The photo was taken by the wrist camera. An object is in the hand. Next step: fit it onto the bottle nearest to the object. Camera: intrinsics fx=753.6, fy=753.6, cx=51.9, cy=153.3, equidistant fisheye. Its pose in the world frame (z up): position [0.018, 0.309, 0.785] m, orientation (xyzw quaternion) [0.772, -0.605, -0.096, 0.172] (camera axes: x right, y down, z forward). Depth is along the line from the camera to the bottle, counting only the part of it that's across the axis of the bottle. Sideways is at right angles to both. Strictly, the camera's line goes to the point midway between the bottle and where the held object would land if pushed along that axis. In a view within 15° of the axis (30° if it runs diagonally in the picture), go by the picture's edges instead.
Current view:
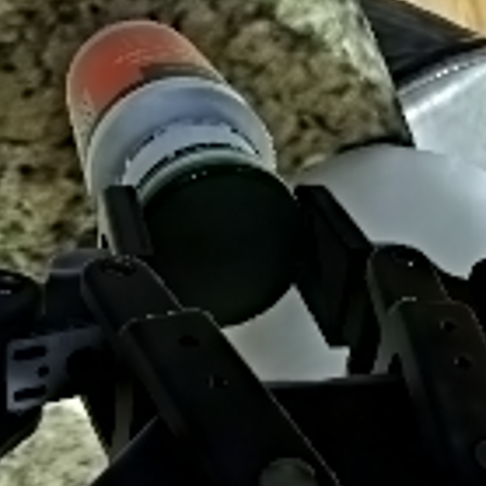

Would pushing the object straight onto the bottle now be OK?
No. Swing the object's back end 6° away from the viewer, pivoting on its leading end. Then slide it straight on.
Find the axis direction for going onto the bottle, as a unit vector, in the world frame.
[0.00, 0.00, -1.00]
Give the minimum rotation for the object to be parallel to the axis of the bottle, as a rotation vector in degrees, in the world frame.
[5, -4, 0]
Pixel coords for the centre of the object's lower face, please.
(209, 227)
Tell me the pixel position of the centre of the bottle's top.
(204, 216)
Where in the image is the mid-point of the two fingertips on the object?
(210, 221)
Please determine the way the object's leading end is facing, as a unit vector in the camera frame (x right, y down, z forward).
[0.01, -0.30, 0.95]
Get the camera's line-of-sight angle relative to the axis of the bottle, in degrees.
31°
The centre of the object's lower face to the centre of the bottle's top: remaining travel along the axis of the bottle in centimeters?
0.60 cm
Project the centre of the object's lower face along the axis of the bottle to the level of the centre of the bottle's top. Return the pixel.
(203, 215)
